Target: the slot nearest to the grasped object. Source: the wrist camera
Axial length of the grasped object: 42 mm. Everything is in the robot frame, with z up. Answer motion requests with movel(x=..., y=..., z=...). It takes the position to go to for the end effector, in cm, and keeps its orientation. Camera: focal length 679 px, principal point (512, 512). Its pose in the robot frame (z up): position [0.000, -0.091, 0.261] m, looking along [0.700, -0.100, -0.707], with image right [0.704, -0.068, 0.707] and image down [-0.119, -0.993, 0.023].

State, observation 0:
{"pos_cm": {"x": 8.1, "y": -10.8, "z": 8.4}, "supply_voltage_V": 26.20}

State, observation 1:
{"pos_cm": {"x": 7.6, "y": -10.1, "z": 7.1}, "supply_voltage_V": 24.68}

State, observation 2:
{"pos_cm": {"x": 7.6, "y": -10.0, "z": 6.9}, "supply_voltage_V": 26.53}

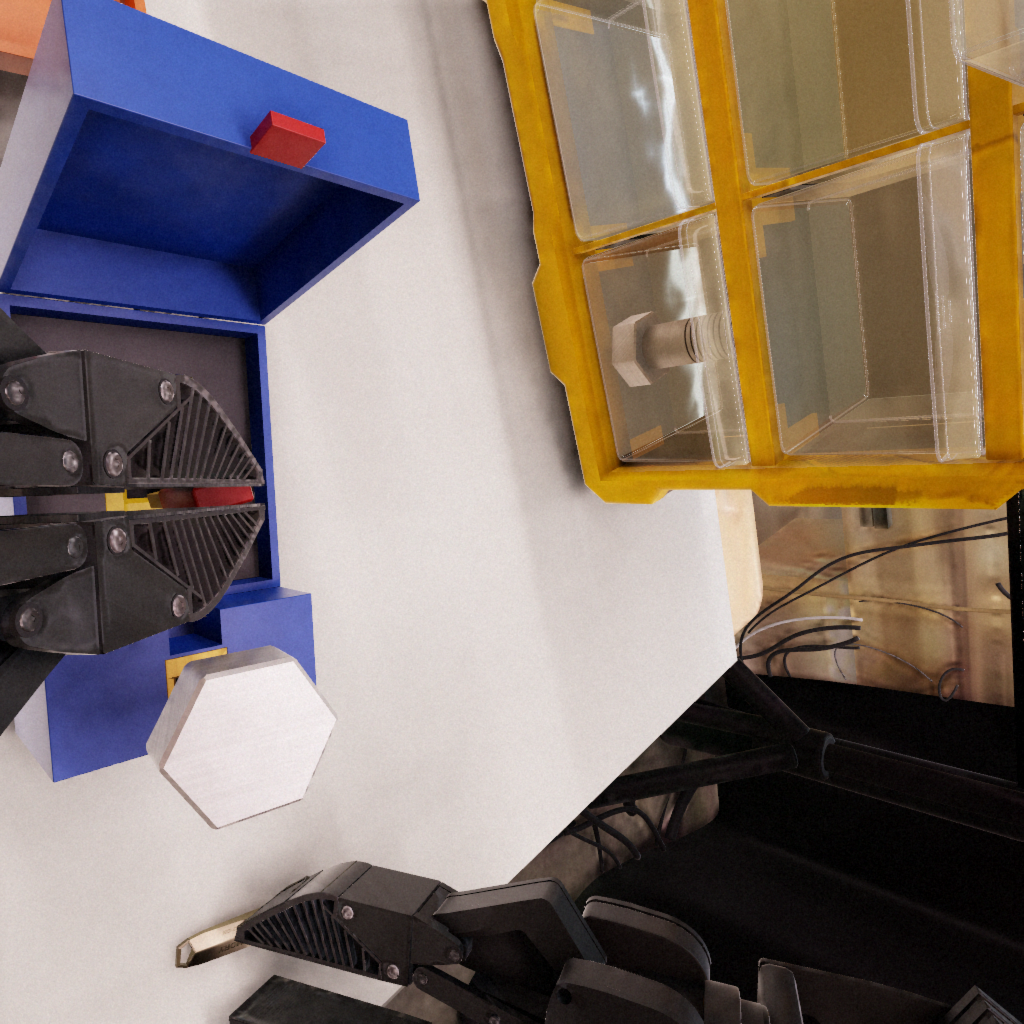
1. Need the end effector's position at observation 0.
{"x": 8.1, "y": -10.8, "z": 8.4}

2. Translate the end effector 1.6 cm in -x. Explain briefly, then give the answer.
Now at {"x": 7.6, "y": -10.0, "z": 6.9}
Move by {"x": -1.6, "y": 0.0, "z": 0.0}
x: 7.6 - 1.6 = 6.0
y: -10.0 + 0.0 = -10.0
z: 6.9 + 0.0 = 6.9
Answer: movel(x=6.0, y=-10.0, z=6.9)

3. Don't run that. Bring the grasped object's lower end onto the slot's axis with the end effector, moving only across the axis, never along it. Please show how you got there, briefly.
Now at {"x": 7.6, "y": -10.0, "z": 6.9}
Move by {"x": 0.0, "y": 0.2, "z": 0.0}
x: 7.6 + 0.0 = 7.6
y: -10.0 + 0.2 = -9.8
z: 6.9 + 0.0 = 6.9
Answer: movel(x=7.6, y=-9.8, z=6.9)

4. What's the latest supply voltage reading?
26.53 V
